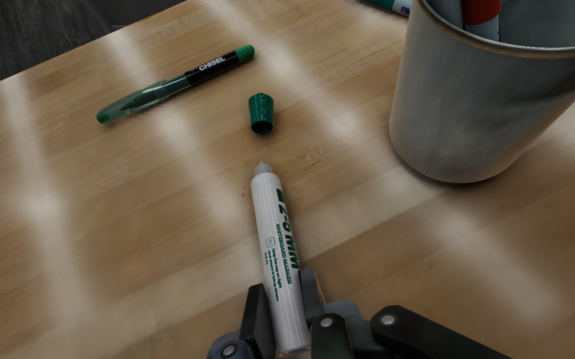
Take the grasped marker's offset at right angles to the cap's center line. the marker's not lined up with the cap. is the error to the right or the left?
to the left
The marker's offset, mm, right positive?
-1.6 mm
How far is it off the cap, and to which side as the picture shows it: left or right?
1.6 mm to the left
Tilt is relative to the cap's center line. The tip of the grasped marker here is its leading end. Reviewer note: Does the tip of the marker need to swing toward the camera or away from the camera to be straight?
The tip needs to swing 9° toward the camera.
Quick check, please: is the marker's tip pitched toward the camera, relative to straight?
No
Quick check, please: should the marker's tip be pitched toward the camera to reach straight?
Yes
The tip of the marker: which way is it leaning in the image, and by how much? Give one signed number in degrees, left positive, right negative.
7°
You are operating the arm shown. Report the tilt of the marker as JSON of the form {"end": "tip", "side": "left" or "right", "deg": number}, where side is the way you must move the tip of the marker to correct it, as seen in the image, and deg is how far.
{"end": "tip", "side": "right", "deg": 7}
